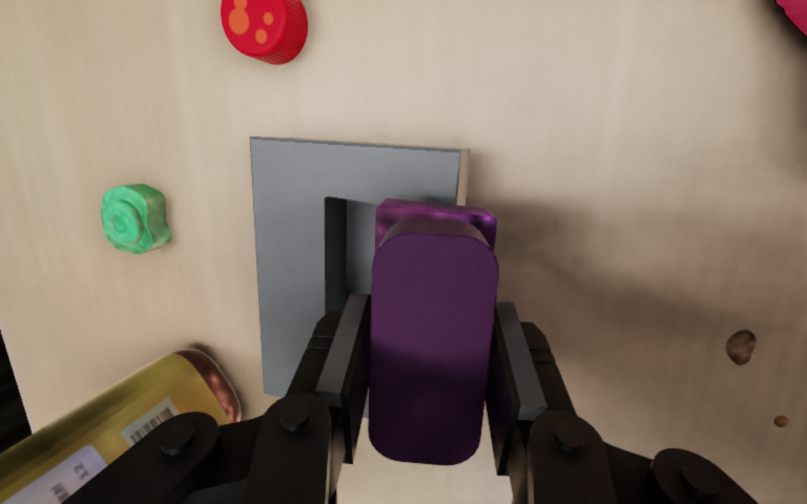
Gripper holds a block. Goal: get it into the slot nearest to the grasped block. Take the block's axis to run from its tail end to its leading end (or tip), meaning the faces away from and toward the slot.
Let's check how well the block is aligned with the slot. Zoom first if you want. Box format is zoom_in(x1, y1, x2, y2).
zoom_in(250, 40, 640, 430)
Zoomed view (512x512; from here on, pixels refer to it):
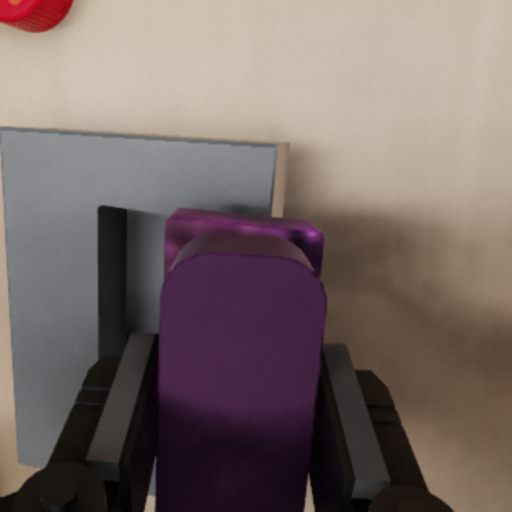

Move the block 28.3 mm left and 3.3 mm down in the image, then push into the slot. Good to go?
No. Swing the block's tail end 11 degrees left, pivoting on its leading end. Then make that move, and guide it straight in.
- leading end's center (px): (235, 344)
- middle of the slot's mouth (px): (149, 324)
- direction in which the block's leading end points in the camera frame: [0.07, -0.26, 0.96]
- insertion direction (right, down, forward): [0.26, -0.26, 0.93]
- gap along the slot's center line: 15.6 mm
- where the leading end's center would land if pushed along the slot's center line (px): (246, 322)
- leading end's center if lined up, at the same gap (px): (127, 344)
